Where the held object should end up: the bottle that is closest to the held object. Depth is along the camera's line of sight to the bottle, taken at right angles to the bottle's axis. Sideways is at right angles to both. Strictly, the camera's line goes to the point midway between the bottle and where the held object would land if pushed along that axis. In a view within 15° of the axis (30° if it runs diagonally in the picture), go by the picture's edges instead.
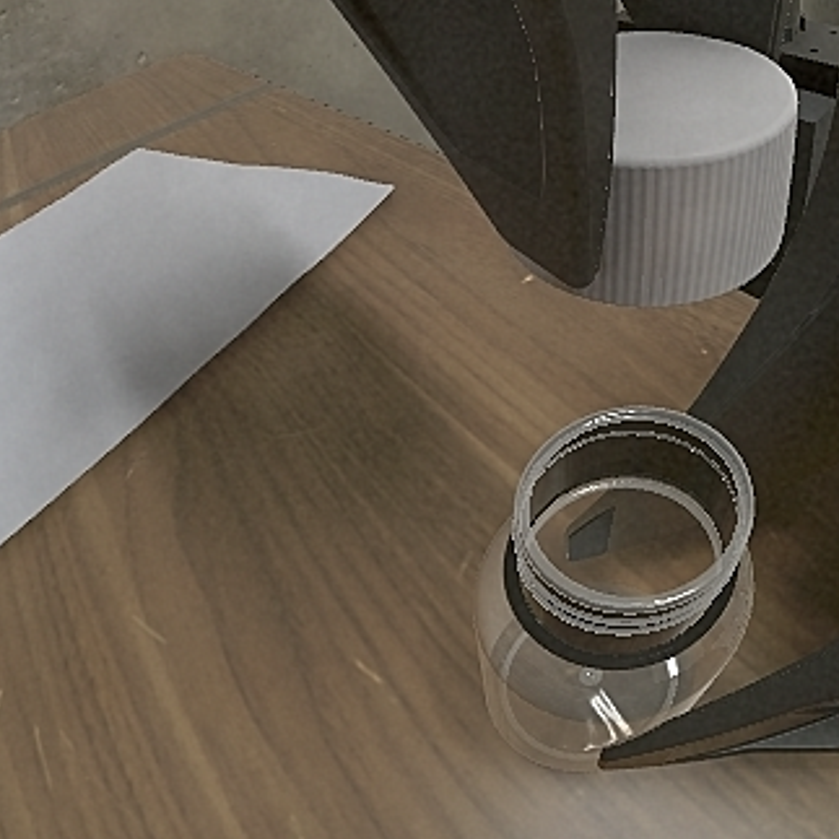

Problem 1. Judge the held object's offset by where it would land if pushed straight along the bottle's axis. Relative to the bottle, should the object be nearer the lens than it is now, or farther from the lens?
Nearer
